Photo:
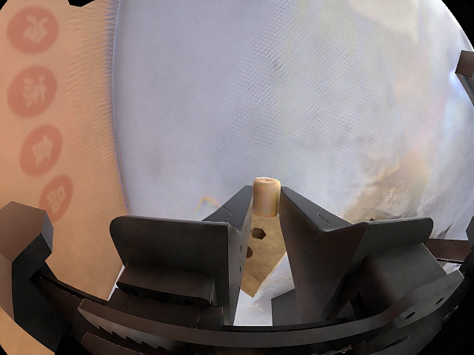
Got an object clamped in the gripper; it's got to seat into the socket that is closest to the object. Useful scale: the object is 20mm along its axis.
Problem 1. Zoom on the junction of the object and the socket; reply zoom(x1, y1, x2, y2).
zoom(200, 160, 330, 290)
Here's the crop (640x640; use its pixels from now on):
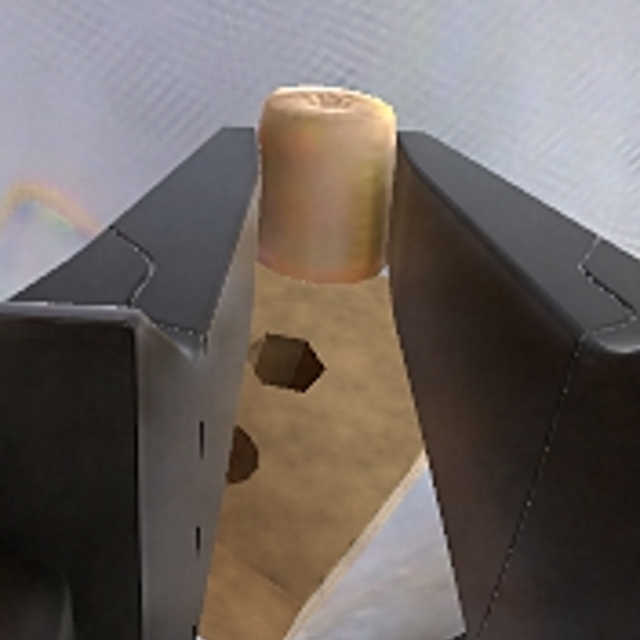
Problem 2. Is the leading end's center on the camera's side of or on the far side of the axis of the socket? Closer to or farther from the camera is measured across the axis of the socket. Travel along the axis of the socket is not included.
far side
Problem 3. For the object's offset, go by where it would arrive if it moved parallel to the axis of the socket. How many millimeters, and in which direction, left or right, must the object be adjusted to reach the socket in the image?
7 mm, left
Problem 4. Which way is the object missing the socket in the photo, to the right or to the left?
It's missing it to the right.
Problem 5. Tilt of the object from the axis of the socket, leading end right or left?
right
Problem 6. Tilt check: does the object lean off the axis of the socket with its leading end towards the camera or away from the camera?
towards
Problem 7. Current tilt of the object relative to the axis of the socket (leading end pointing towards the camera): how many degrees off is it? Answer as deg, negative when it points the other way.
7.3
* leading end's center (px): [316, 258]
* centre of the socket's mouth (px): [199, 443]
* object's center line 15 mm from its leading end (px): [326, 141]
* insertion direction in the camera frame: [-0.17, 0.84, 0.51]
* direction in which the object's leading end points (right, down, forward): [-0.01, 0.93, 0.36]
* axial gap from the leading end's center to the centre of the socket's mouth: 35 mm
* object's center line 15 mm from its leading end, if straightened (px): [350, 154]
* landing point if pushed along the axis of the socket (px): [250, 443]
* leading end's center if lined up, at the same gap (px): [256, 255]
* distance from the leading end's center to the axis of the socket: 7 mm
